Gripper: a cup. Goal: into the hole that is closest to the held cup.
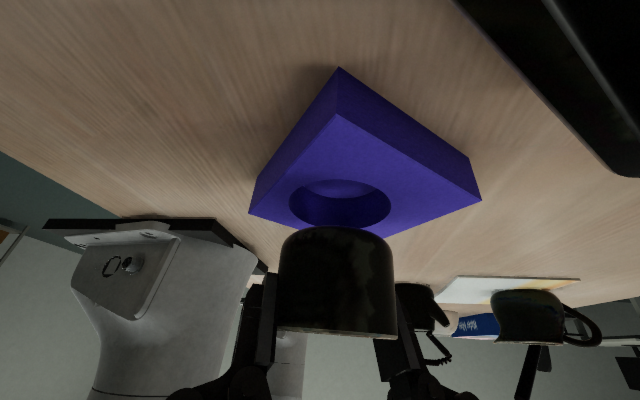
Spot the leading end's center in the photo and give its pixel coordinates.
(336, 242)
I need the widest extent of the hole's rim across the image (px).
103 px
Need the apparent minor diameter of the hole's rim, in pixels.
50 px
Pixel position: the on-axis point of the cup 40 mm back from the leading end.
(333, 325)
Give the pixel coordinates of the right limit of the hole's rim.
(390, 211)
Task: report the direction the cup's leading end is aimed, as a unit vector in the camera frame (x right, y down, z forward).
[0.07, -0.87, 0.48]
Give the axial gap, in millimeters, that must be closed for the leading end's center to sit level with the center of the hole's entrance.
23.2 mm
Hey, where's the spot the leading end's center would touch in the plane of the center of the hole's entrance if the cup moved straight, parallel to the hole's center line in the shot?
(337, 205)
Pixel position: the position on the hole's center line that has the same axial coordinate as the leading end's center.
(337, 245)
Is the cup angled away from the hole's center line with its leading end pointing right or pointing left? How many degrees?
0 degrees
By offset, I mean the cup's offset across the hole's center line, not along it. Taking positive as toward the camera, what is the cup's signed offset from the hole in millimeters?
+4.3 mm
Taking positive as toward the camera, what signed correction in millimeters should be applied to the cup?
-4.3 mm
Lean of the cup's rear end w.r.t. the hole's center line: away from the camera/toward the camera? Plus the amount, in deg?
away, 2 degrees
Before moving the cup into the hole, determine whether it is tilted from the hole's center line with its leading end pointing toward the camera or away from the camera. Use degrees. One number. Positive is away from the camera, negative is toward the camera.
-2
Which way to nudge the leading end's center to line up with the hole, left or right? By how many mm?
right, 0.6 mm
